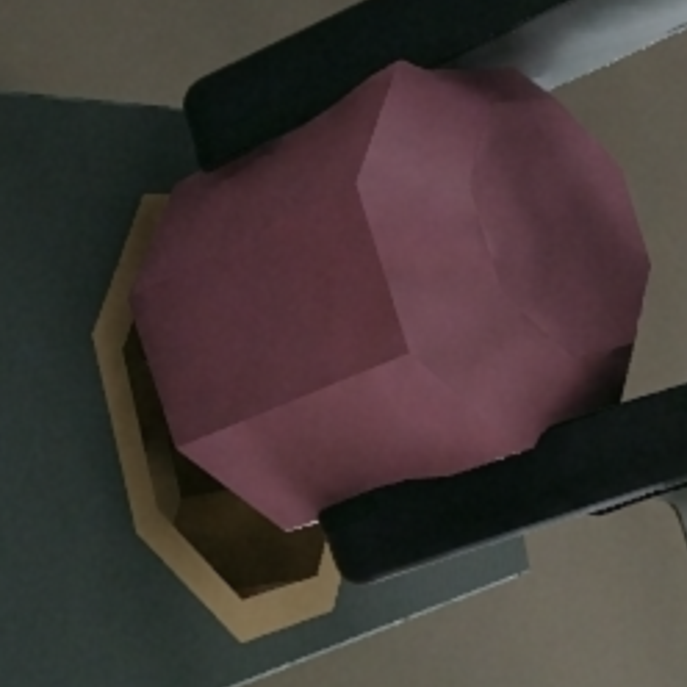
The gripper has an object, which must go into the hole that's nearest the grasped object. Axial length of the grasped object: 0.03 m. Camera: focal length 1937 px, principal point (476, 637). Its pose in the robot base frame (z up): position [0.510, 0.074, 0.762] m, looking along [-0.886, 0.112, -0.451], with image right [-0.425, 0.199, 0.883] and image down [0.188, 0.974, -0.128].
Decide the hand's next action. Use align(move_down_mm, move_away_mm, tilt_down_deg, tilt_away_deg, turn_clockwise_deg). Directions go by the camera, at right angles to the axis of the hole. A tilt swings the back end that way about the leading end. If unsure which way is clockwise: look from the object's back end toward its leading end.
align(4.3, 1.8, 7, 14, 0)
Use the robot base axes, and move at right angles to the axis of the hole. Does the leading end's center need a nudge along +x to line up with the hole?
no
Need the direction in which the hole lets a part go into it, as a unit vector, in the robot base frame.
[0.00, 0.00, -1.00]
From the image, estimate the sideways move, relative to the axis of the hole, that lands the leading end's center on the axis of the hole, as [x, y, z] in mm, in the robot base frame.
[-2.0, 4.2, 0.0]
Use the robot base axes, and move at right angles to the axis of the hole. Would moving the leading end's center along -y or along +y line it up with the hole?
+y
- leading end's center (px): (279, 350)
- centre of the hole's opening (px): (243, 413)
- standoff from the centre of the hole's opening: 6 mm
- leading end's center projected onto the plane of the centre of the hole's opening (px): (219, 364)
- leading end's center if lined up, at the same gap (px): (303, 400)
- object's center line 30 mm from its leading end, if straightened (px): (624, 270)
